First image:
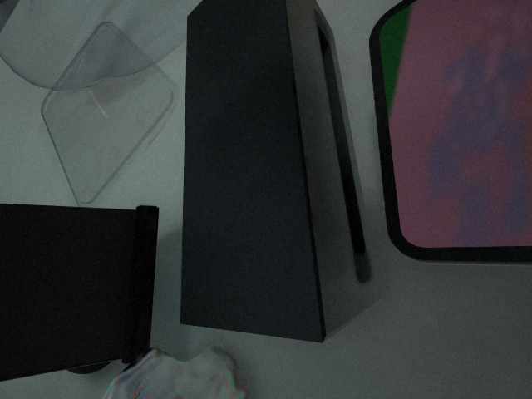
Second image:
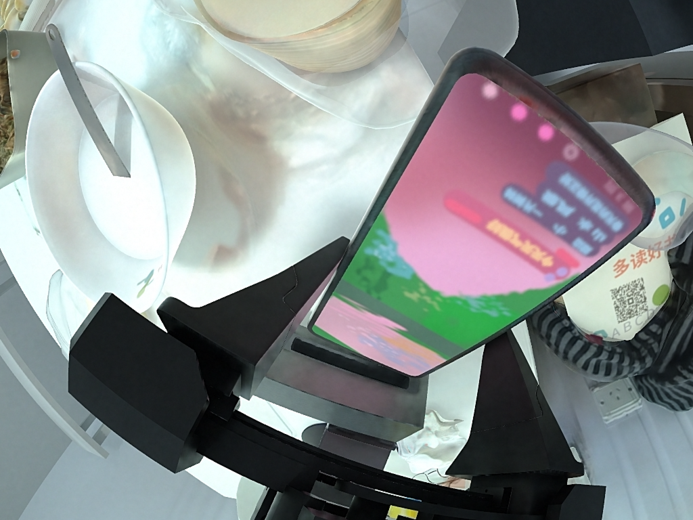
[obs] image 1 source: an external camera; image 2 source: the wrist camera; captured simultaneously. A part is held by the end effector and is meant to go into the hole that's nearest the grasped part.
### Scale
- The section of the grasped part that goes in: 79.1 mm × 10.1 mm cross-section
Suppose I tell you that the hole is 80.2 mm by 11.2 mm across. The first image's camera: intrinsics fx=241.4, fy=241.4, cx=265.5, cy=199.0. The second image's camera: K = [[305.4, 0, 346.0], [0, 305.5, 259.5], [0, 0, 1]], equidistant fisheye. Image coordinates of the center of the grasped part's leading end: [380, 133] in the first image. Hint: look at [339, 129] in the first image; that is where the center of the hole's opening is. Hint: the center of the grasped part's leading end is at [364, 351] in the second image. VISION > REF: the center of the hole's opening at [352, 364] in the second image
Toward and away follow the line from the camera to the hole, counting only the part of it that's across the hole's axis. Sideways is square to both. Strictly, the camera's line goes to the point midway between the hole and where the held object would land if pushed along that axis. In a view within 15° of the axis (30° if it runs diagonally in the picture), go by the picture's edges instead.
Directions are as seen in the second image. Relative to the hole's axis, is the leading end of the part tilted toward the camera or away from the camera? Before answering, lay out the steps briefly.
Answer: Leading end at [364, 351]
50 mm back along its center line: [401, 318]
If it were straight, that would be at [396, 304]
The difference has a component of 8.1 px toward the camera
At about 1.47 px/mm, that's 8.1 / 1.47 = 5.5 mm
Its tail end leans asin(5.5 / 50) = 6° that way, so its leading end points away from the camera
Final answer: Away

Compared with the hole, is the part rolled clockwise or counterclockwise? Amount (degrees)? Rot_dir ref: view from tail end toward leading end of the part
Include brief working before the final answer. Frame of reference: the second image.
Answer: Across its leading end, its midline runs from [312, 327] to [413, 372]
Matched to the hole, that would run from [311, 329] to [413, 370]
So it's rolled about 3° clockwise
Final answer: Clockwise, 3°

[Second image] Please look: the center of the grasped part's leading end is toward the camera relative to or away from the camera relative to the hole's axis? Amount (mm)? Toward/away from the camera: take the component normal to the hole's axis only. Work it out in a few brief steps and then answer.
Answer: The second image: leading end at [364, 351], hole at [352, 364]
The first image: leading end at [380, 133], hole at [339, 129]
Let g be the gap along the axis, d the offset away from the second image's camera, and s the offset to the right in the second image
s ≈ 1.6 mm
In the second image it looks 10.8 mm out along the axis: 0.51 g + 0.86 d - 0.01 s = 10.8
In the first image it looks 11.1 mm out along the axis: 0.97 g + 0.16 d - 0.18 s = 11.1
Solving: g = 10.7 mm, d = 6.2 mm
Final answer: Away, 6.2 mm

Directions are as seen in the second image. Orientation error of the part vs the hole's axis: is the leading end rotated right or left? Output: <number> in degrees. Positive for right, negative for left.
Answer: -7
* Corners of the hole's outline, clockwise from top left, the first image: [317, 22], [329, 43], [366, 255], [354, 255]
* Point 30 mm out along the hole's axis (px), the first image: [453, 85]
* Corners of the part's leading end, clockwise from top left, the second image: [315, 320], [414, 365], [411, 379], [309, 333]
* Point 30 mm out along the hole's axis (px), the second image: [367, 341]
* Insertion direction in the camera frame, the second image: [-0.28, 0.69, 0.67]
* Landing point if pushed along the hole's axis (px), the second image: [358, 358]
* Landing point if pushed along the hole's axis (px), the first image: [347, 144]

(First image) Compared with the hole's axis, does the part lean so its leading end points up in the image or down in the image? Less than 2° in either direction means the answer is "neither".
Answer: neither

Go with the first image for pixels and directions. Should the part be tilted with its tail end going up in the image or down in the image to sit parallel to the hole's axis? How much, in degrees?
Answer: 0°
